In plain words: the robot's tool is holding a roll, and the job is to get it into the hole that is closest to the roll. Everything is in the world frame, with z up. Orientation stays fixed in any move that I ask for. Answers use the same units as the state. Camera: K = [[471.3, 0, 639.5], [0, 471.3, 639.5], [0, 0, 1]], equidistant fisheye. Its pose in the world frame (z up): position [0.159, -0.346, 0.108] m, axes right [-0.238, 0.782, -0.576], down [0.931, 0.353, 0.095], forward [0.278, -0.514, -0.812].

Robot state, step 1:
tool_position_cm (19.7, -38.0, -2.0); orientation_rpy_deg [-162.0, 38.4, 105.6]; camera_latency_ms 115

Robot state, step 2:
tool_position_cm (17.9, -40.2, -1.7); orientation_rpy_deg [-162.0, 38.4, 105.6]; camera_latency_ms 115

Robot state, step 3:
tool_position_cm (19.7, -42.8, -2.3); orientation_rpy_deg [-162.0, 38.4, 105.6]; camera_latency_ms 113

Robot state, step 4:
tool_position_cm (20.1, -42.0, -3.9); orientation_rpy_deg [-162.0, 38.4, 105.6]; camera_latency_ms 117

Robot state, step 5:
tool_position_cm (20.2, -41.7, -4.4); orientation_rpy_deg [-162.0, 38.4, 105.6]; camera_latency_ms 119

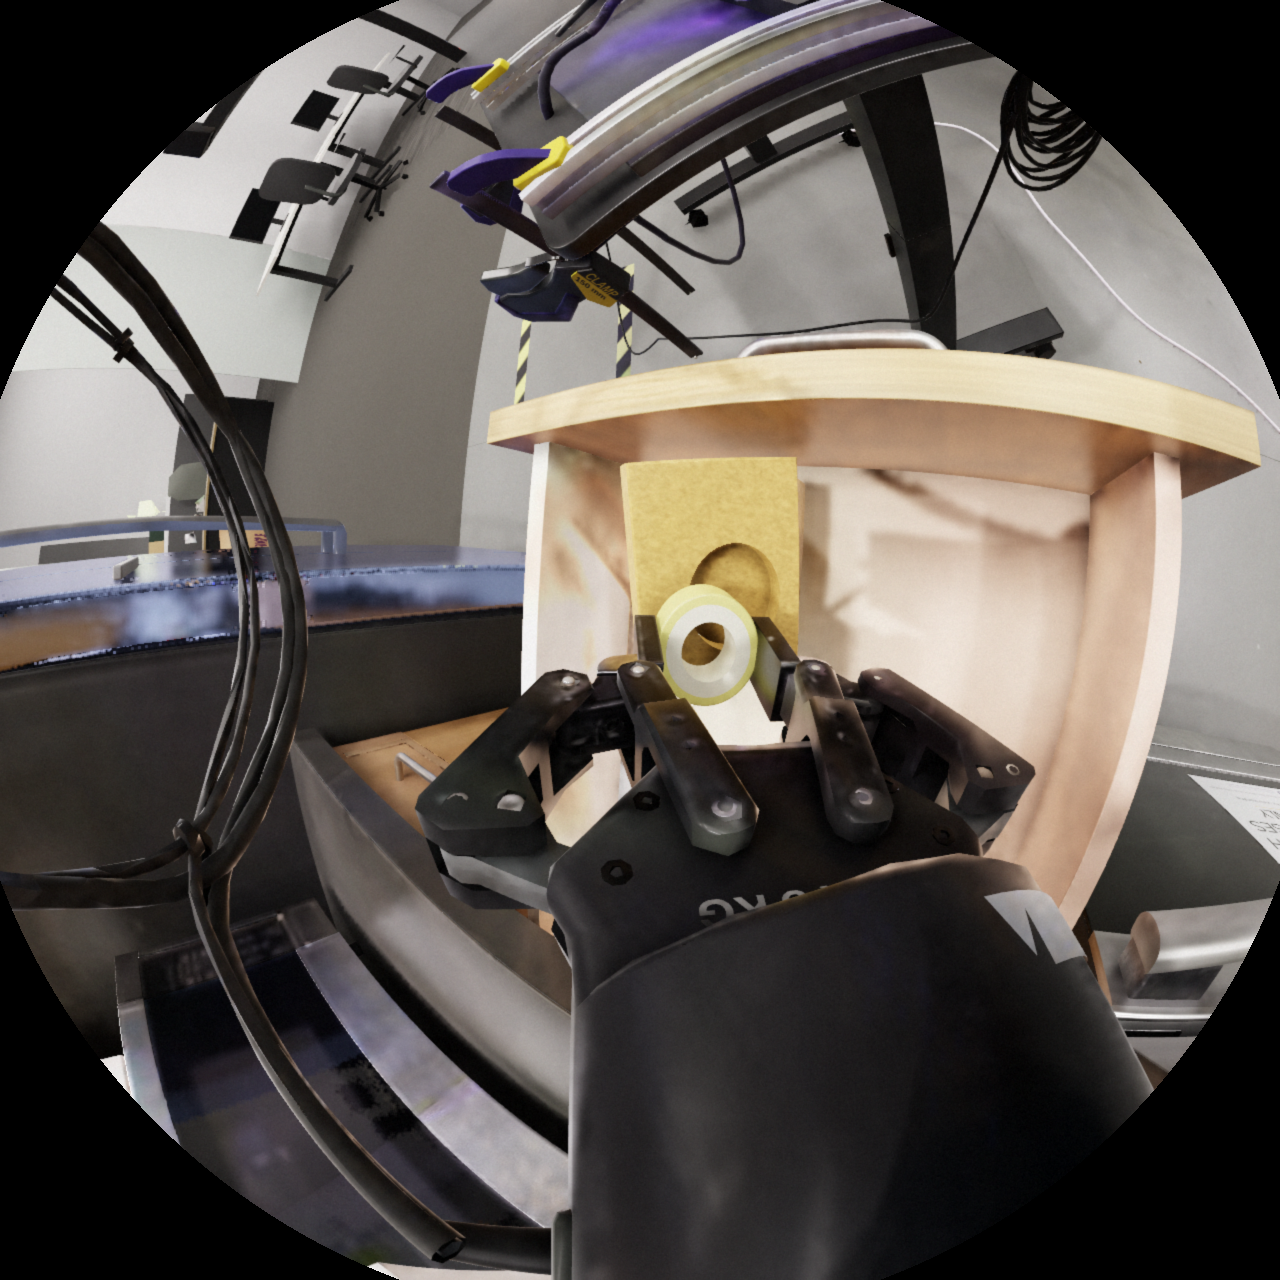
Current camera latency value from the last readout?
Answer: 119 ms

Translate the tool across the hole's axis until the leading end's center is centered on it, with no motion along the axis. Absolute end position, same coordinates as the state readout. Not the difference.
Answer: (18.6, -40.7, -5.3)

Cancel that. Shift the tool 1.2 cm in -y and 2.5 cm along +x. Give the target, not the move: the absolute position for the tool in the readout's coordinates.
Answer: (22.7, -42.9, -4.4)

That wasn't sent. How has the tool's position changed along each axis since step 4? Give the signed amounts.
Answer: (0.1, 0.3, -0.5)
